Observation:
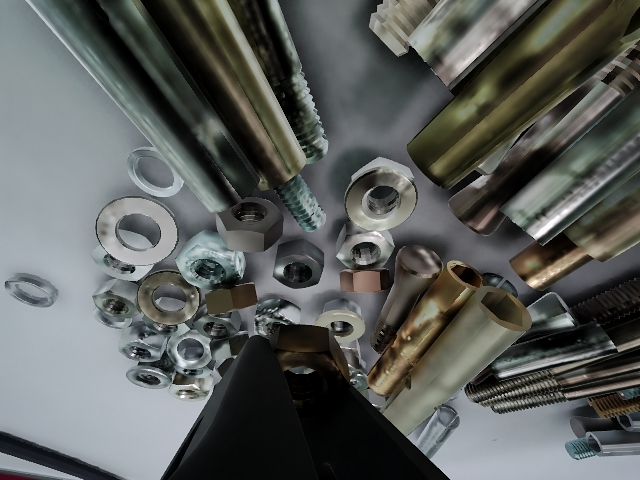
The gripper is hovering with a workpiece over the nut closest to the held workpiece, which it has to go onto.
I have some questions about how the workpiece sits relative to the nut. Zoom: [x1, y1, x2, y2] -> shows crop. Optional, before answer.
[180, 190, 440, 450]
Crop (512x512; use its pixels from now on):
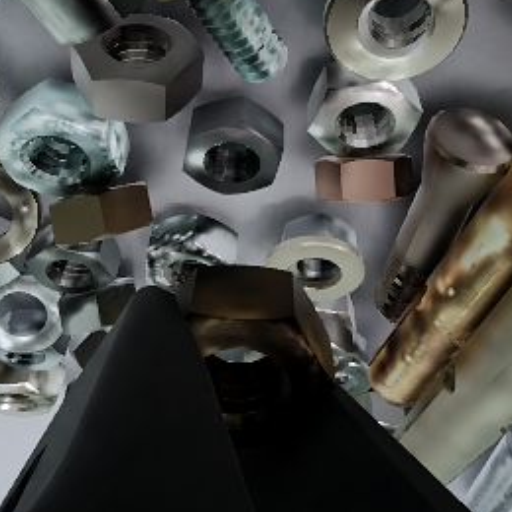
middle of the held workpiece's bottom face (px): (241, 326)
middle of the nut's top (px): (231, 163)
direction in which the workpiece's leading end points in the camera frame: [-0.02, -0.37, 0.93]
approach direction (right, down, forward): [0.01, -0.63, 0.78]
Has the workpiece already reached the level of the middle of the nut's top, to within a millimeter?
no
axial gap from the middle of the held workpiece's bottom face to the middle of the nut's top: 24 mm
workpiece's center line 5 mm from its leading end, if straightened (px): (237, 379)
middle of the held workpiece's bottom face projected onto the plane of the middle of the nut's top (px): (251, 149)
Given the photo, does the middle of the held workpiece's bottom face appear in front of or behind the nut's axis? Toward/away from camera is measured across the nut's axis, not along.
in front
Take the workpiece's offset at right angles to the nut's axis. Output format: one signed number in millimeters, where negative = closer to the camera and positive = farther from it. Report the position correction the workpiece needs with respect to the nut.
3
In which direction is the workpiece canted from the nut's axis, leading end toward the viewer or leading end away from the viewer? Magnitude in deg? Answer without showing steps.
18° away
